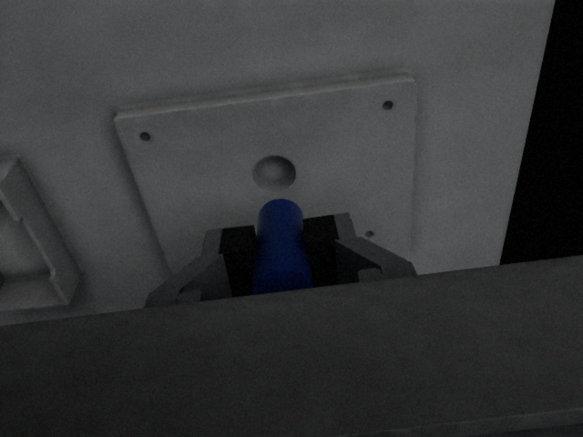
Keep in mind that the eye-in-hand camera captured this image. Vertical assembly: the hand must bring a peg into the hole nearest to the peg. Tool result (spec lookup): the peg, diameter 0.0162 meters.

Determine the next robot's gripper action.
Tilt the peg's rear end 15° further from the camera, pivoting on its leading end. Shift the peg 2 mm to the left. Then push it straight in.
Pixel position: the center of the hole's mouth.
[274, 174]
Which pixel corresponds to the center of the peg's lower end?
[280, 219]
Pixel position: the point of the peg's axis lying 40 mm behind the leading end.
[282, 278]
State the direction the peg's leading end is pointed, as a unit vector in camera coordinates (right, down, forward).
[-0.03, -0.40, 0.91]
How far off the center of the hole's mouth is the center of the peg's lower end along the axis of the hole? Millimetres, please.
29 mm
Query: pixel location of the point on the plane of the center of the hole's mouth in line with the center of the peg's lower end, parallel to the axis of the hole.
[278, 175]
